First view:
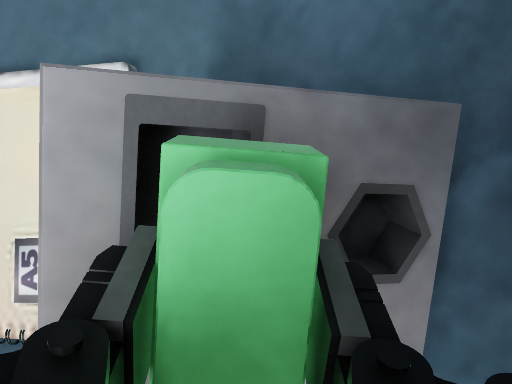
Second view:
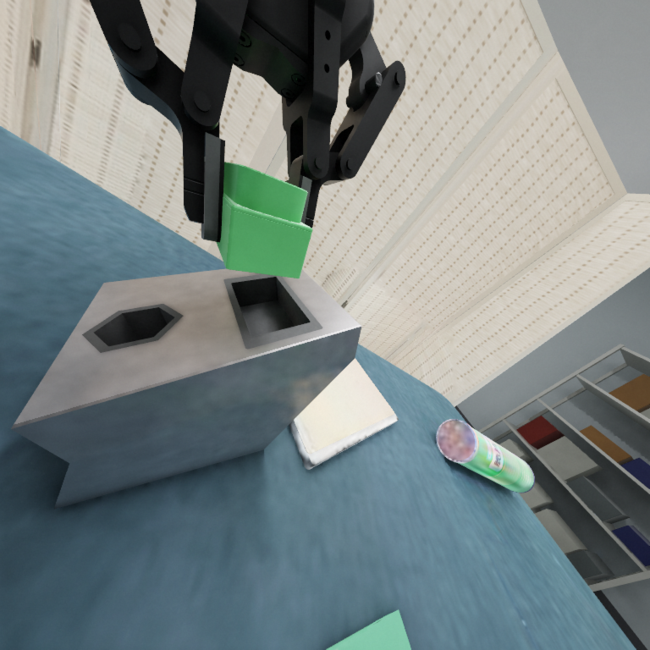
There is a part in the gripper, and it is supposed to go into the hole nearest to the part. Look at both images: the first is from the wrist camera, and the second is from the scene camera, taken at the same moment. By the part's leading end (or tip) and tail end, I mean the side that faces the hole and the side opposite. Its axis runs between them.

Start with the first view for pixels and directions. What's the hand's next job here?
Swing the part's tail end 16° right, pivoting on its leading end. Move the part 5.2 mm left. Then push it straight in.
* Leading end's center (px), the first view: (234, 270)
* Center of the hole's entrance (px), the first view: (190, 235)
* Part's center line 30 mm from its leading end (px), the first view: (232, 324)
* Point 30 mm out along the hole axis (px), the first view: (212, 269)
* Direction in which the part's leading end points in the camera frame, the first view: [-0.03, -0.18, 0.98]
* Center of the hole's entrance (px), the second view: (266, 300)
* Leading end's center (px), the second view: (250, 251)
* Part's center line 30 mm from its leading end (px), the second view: (259, 187)
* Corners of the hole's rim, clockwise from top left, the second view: (230, 283), (275, 276), (310, 322), (251, 337)
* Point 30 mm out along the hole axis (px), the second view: (260, 253)
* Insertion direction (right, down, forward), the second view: [-0.07, 0.80, 0.60]
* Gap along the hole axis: 31.5 mm
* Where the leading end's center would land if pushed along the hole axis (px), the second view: (258, 301)
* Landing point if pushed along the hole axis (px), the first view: (207, 235)
